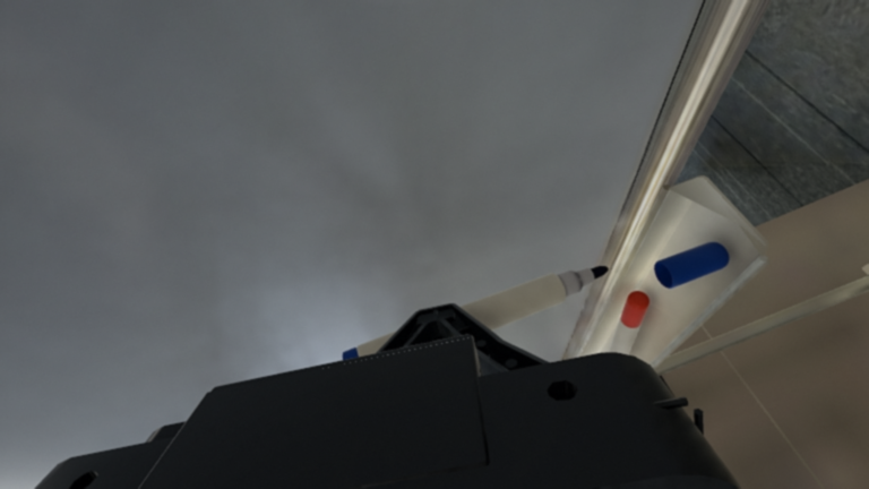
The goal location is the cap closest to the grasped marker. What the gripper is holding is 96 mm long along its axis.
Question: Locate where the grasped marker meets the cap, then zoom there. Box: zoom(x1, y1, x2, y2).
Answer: zoom(500, 140, 720, 360)
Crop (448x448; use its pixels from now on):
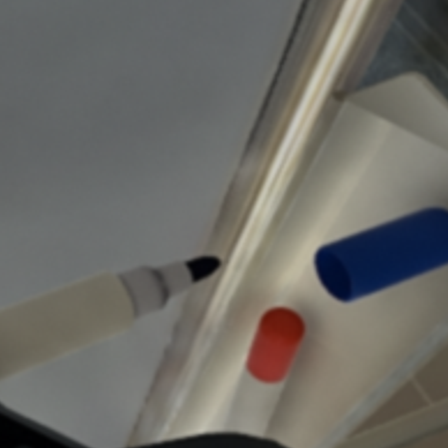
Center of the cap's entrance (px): (333, 274)
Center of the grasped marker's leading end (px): (219, 260)
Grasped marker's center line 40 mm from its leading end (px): (12, 340)
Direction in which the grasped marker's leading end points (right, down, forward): [0.93, -0.32, 0.17]
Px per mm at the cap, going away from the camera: 3.0
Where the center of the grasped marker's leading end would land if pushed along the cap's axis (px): (315, 221)
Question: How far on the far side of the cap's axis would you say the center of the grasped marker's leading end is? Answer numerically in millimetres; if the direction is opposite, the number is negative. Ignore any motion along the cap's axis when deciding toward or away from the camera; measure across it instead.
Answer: -3.1
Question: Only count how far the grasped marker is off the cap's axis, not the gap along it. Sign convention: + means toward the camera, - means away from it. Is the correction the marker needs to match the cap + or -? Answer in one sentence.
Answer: The correction is -.
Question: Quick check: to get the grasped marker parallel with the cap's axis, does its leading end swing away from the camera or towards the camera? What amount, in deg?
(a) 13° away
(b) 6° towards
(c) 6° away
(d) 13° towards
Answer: b
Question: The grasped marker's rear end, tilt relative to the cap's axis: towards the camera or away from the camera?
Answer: Towards
